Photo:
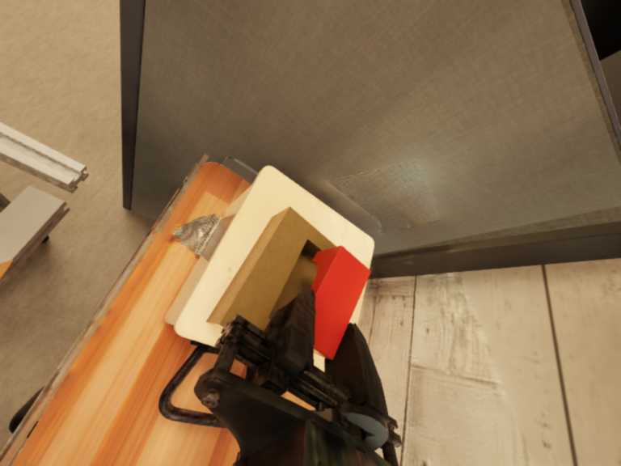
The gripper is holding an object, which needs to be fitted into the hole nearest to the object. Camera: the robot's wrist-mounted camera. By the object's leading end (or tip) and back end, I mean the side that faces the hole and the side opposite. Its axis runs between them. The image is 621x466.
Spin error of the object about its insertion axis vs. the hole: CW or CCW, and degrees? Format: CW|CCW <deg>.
CW 3
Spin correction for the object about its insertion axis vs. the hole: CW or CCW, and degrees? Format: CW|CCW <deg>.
CCW 3
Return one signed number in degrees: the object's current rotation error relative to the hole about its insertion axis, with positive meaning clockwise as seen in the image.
3
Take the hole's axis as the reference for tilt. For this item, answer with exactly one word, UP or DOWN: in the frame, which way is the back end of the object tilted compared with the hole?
DOWN
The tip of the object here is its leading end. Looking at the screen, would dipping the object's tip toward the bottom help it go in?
Yes
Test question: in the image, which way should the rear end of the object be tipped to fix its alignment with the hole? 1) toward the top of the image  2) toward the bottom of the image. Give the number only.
1
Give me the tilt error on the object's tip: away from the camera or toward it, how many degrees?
Away from the camera, 6°
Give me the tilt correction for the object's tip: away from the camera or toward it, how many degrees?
Toward the camera, 6°
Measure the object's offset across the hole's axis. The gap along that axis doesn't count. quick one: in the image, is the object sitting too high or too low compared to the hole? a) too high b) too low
b
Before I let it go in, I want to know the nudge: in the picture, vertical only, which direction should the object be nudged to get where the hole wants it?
Up
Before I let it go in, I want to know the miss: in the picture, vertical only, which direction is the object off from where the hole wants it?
Down
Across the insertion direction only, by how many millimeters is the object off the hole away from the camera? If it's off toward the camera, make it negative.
-1 mm
